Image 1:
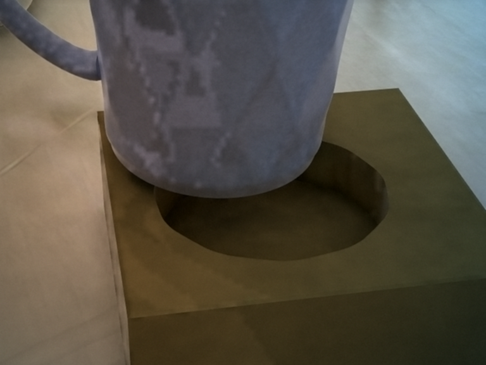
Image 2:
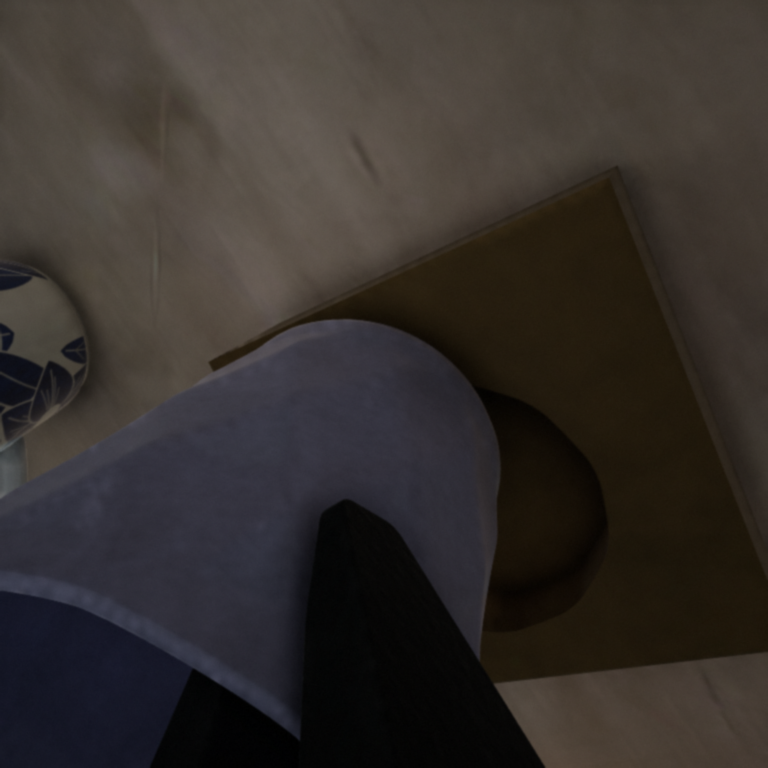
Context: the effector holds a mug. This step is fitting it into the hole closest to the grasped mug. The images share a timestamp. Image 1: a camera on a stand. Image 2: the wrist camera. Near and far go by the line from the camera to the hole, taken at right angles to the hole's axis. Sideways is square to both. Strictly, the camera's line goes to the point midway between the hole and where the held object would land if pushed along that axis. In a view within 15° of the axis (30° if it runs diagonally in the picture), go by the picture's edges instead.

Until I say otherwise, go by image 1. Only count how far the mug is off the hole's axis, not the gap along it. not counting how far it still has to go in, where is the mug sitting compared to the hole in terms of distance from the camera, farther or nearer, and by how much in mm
farther, 24 mm
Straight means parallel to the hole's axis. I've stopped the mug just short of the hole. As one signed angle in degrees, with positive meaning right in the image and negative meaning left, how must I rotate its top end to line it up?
-3°
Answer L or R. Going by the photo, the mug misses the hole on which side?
L
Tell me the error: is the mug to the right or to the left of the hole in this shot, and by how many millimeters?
To the left, 19 millimeters
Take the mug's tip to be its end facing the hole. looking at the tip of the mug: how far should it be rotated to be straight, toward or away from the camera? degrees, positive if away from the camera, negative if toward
-4°
